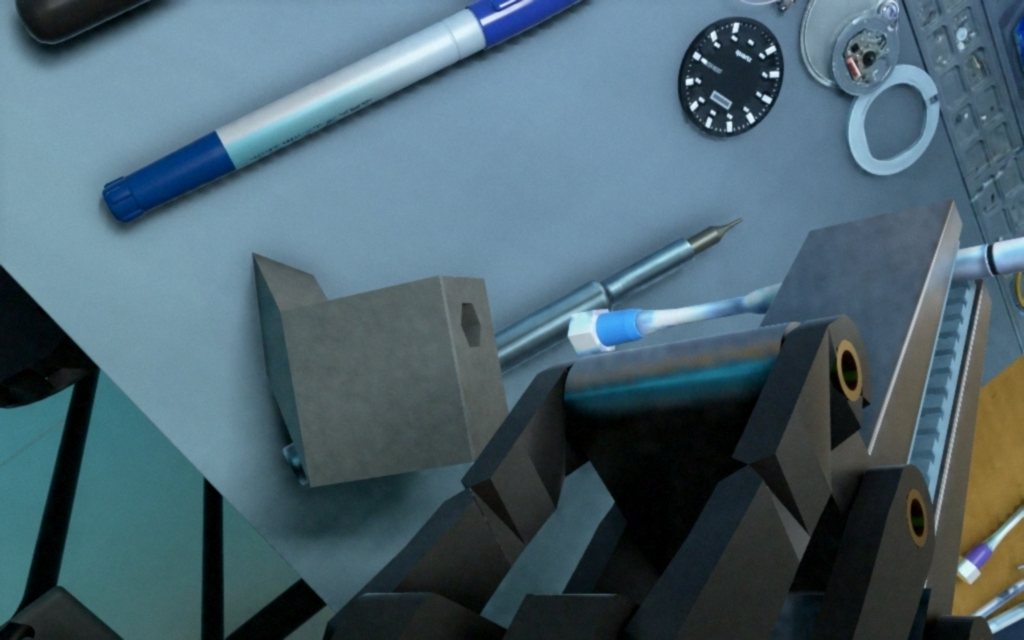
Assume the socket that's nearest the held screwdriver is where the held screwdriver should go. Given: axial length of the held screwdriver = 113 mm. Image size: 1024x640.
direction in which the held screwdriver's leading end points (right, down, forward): [-0.77, 0.16, 0.62]
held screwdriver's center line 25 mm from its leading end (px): [690, 314]
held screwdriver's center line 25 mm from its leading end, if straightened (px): [704, 310]
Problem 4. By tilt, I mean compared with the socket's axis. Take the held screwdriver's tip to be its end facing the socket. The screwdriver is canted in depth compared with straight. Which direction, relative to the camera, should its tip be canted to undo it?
Toward the camera
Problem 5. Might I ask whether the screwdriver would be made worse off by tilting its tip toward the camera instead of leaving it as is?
No
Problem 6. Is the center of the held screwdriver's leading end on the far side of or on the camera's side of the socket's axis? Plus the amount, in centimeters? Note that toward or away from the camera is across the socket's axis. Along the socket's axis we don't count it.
0.16 cm to the far side
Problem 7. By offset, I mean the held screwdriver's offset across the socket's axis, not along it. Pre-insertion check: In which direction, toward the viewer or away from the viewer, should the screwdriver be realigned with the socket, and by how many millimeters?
Toward the viewer, 1.6 mm
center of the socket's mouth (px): [471, 325]
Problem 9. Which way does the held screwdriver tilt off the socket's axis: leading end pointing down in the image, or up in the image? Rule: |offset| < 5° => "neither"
neither
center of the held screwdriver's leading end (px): [580, 334]
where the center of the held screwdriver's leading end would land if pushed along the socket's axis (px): [479, 354]
